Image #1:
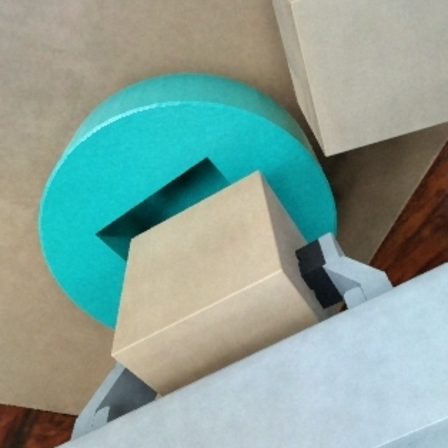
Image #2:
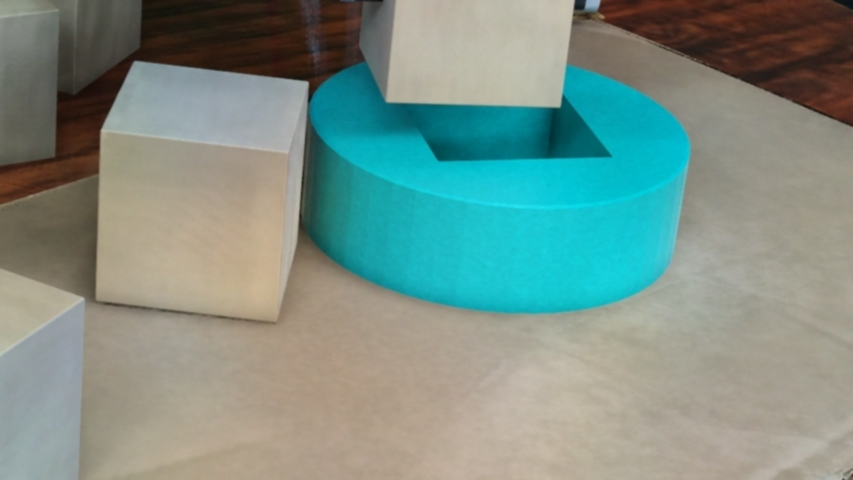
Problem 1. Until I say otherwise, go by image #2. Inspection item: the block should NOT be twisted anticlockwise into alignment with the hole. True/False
False

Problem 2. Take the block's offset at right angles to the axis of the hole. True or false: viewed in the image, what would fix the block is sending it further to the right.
True

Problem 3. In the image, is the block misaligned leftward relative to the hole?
Yes

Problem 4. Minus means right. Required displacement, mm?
-16.8 mm

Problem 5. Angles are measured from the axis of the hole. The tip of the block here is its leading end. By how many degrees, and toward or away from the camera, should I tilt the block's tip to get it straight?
4 degrees, away from the camera.

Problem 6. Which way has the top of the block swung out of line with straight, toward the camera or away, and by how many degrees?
Away from the camera, 4°
